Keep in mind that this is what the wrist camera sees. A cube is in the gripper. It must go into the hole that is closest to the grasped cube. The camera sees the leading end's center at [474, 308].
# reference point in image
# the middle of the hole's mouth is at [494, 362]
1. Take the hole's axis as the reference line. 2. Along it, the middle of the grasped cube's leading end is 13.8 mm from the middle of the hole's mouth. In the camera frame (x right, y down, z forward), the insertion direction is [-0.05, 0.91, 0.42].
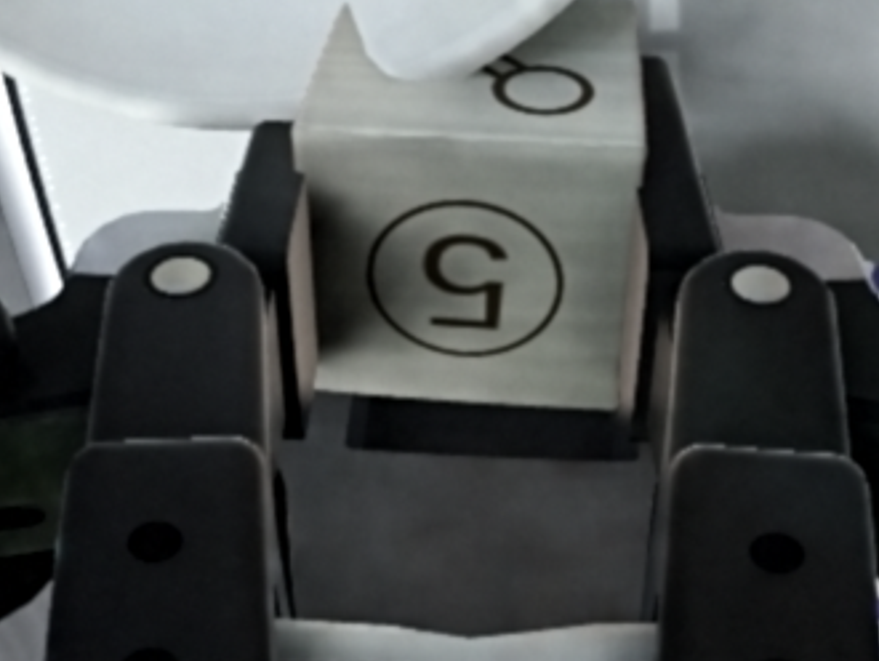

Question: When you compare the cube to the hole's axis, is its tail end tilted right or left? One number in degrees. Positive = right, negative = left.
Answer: -1
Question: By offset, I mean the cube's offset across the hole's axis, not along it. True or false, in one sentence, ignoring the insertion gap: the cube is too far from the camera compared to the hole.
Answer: False, it is not too far from the camera.
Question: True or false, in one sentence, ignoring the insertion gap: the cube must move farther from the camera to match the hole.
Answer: True, it must move farther from the camera.
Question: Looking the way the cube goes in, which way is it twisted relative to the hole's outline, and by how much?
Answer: Clockwise, 3°
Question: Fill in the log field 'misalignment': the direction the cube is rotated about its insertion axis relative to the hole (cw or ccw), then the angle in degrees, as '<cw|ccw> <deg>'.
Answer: cw 3
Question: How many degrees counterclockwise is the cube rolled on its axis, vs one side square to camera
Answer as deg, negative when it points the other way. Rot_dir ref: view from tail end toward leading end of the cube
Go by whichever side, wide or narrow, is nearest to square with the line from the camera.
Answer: -4
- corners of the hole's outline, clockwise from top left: [371, 274], [621, 286], [639, 462], [343, 448]
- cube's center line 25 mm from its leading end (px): [479, 104]
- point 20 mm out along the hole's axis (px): [503, 222]
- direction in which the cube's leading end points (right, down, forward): [-0.03, 0.90, 0.43]
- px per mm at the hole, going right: 8.6
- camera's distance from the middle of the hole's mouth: 15.4 cm
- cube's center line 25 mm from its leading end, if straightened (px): [485, 103]
